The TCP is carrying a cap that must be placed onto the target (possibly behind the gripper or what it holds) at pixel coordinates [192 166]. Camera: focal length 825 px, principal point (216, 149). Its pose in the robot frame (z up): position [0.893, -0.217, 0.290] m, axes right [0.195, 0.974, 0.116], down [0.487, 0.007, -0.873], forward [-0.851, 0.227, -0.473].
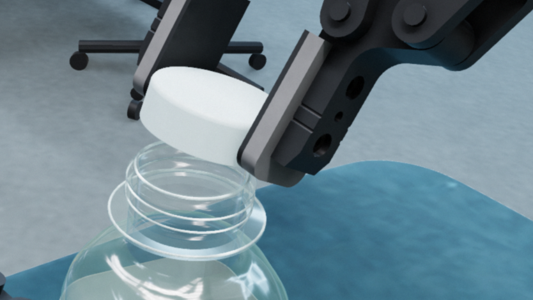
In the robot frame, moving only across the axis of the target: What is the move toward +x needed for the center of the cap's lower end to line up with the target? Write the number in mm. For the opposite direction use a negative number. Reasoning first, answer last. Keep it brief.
Move to the right ≈ -3.3 mm, along [0.24, 0.97, 0.00]
Move away from the viewer ≈ -5.4 mm, along [-0.97, 0.24, 0.00]
x: -3.3 × 0.24 + -5.4 × -0.97 = 4.4 mm
Final answer: +4.4

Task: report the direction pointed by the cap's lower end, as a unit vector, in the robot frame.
[0.06, -0.20, -0.98]

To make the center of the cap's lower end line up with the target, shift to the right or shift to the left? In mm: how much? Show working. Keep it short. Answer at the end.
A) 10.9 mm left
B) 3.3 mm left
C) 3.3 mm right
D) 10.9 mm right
Lower end at (209, 133), target at (192, 166)
Gap along the axis ≈ 7.8 mm
Pushed straight on, it lands at (205, 158)
Its miss has a component of 12.1 px to the right
Scale that way ≈ 3.67 px/mm
Offset = 12.1 / 3.67 = 3.3 mm
Final answer: B

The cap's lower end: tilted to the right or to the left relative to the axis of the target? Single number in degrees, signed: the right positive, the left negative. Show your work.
Lower end at (209, 133)
10 mm back along its center line: (220, 99)
If it were straight, that would be at (213, 100)
The difference has a component of 6.7 px to the right
At about 3.76 px/mm, that's 6.7 / 3.76 = 1.8 mm
Its back end leans asin(1.8 / 10) = 10° that way, so its lower end points to the left
Final answer: -10

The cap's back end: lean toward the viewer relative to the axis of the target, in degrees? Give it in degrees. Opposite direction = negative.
-6

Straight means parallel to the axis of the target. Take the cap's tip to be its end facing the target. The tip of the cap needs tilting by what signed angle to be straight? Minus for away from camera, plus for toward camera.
-6°

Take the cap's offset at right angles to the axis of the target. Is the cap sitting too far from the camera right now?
Yes

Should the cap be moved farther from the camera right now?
No

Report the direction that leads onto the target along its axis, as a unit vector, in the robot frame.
[0.00, 0.00, -1.00]

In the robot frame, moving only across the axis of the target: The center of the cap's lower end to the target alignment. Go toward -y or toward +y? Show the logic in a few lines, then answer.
Move to the right ≈ -3.3 mm, along [0.24, 0.97, 0.00]
Move away from the viewer ≈ -5.4 mm, along [-0.97, 0.24, 0.00]
y: -3.3 × 0.97 + -5.4 × 0.24 = -4.5 mm
Final answer: -y
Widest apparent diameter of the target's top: 120 px
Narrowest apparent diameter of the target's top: 59 px
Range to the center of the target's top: 22.3 cm
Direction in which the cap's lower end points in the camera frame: [-0.30, 0.88, 0.36]
